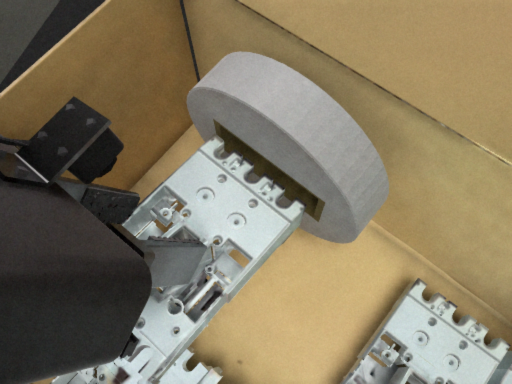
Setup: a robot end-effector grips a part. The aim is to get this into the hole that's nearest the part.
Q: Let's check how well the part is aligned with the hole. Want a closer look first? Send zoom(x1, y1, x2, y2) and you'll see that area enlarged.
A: zoom(170, 100, 370, 300)
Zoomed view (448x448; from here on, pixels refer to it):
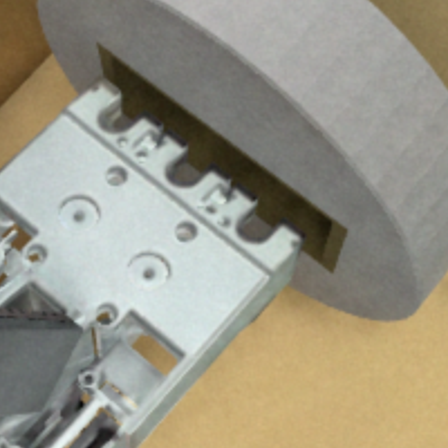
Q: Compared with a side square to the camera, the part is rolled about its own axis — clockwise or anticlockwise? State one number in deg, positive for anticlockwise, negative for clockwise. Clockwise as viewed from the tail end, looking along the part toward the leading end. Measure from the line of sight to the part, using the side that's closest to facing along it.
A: 16.1
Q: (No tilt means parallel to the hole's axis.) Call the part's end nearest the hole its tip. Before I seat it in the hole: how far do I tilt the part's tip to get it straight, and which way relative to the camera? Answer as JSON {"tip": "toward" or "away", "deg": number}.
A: {"tip": "toward", "deg": 5.8}
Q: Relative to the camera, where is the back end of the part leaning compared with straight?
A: Toward the camera
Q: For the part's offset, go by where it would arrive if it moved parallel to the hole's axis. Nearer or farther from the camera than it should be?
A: farther
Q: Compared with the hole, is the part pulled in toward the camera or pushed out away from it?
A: Pushed out
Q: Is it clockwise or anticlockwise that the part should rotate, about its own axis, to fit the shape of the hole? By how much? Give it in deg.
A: clockwise, 0.1 deg
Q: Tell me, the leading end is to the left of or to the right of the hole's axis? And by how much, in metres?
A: left, 0.0009 m
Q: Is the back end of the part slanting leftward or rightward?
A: It slants leftward.
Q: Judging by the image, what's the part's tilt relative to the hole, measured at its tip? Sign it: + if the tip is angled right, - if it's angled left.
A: 2.1°
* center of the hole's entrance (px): (217, 160)
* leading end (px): (197, 178)
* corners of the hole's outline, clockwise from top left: (109, 54), (332, 221), (320, 262), (120, 109)
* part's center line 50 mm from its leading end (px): (79, 300)
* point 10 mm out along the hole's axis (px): (194, 186)
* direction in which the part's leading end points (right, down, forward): [0.65, -0.68, 0.35]
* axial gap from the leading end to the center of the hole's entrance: 0.0044 m
